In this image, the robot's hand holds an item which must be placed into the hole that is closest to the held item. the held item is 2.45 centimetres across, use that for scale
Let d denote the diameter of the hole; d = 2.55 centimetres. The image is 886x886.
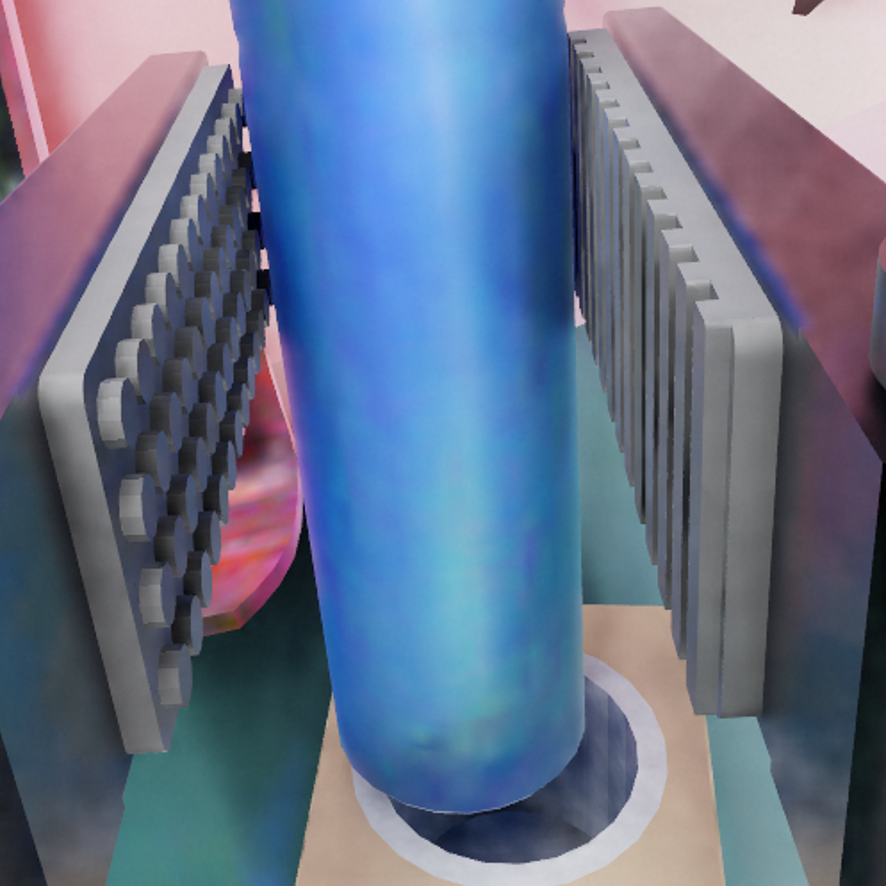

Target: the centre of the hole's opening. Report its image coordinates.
[506, 751]
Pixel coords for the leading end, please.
[461, 729]
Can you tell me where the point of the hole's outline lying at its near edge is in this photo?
[517, 864]
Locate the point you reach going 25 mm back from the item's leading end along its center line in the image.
[444, 527]
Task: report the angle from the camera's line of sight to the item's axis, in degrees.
45°
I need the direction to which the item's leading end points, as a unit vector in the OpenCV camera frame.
[0.10, 0.87, 0.48]
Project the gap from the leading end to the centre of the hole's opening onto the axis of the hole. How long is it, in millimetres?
1.0 mm
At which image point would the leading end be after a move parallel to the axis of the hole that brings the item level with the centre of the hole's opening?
[462, 736]
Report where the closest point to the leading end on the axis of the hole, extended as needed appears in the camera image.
[506, 744]
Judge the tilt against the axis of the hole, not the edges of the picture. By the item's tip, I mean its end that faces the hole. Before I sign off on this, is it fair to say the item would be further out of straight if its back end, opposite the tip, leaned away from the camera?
Yes
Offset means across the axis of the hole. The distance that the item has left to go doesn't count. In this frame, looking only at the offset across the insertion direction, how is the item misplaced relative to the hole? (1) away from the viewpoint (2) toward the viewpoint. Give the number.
1
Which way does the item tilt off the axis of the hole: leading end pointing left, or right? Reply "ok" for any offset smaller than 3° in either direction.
ok
